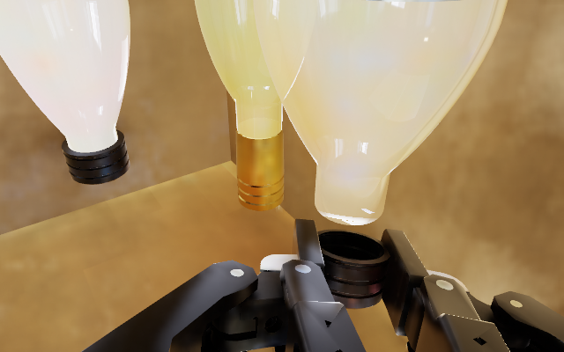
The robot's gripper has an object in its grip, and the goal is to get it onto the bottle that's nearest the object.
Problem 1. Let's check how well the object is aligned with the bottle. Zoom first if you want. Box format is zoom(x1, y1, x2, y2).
zoom(260, 130, 440, 310)
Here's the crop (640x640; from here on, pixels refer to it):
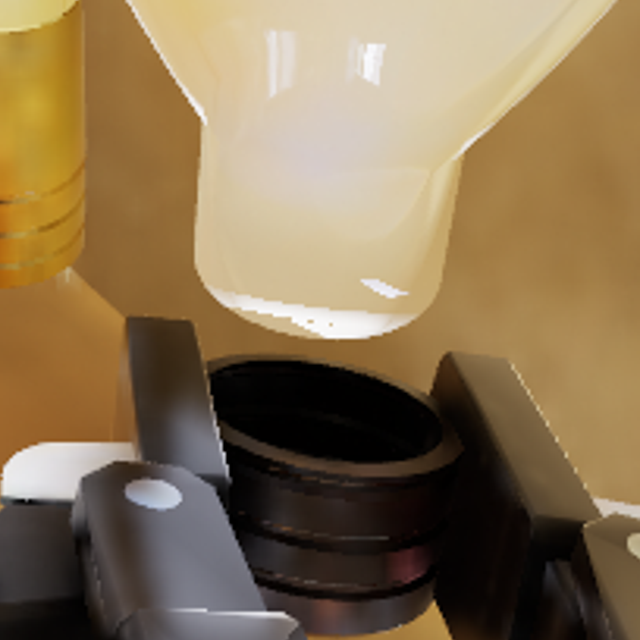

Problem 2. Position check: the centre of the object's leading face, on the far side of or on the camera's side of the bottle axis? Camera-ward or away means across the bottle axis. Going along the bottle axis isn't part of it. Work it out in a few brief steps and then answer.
Leading end at (321, 407), bottle at (316, 259)
Gap along the axis ≈ 13.6 mm
Pushed straight on, it lands at (334, 305)
Its miss has a component of 42.5 px towards the camera
Scale that way ≈ 6.06 px/mm
Offset = 42.5 / 6.06 = 7.0 mm
Final answer: camera's side

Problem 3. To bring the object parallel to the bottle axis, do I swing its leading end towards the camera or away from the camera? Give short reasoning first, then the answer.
Leading end at (321, 407)
10 mm back along its center line: (305, 495)
If it were straight, that would be at (311, 477)
The difference has a component of 22.7 px towards the camera
At about 6.78 px/mm, that's 22.7 / 6.78 = 3.3 mm
Its tail end leans asin(3.3 / 10) = 19° that way, so its leading end points away from the camera
Final answer: towards

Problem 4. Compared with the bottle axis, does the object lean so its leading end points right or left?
right

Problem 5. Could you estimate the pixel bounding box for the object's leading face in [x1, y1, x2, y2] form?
[178, 351, 466, 474]

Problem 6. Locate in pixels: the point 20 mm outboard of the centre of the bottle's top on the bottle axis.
(298, 405)
